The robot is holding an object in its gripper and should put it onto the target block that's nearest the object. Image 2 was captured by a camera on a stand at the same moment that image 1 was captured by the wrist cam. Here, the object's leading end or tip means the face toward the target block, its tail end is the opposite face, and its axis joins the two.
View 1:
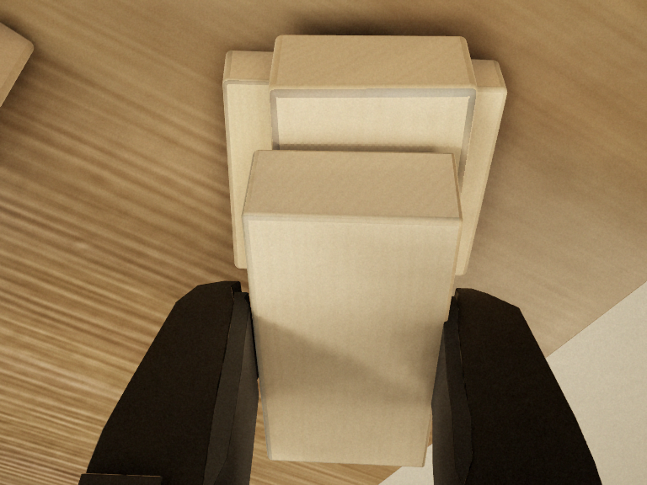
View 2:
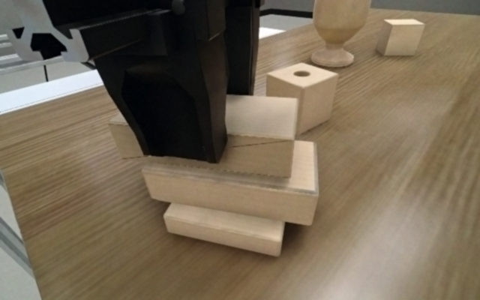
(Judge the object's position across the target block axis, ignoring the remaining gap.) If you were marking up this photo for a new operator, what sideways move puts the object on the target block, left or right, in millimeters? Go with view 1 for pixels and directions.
Right, 3.0 mm

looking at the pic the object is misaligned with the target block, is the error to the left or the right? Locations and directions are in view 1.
to the left

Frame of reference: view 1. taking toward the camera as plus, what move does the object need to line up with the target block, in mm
+8.7 mm

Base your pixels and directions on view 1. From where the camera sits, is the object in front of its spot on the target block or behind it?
behind
